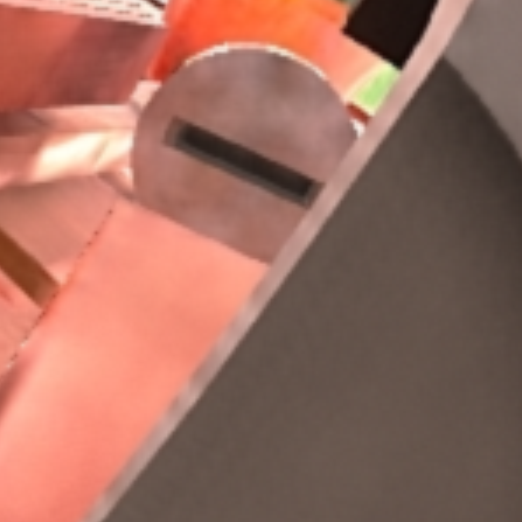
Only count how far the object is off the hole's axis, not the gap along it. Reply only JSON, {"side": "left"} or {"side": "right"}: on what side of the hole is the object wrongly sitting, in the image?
{"side": "left"}
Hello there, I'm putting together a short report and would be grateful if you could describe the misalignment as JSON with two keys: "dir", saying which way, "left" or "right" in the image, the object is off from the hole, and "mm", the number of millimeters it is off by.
{"dir": "left", "mm": 5}
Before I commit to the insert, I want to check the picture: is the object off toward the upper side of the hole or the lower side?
It's off toward the upper side in the picture.
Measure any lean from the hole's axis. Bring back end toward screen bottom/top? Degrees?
Toward screen top, 3.3°
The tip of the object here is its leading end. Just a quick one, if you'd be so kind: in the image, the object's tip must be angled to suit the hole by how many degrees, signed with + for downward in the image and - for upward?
+3.3°
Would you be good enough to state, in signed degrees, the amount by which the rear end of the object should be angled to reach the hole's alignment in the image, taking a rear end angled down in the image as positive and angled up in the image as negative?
-3.3°
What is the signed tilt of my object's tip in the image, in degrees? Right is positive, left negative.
2.6°
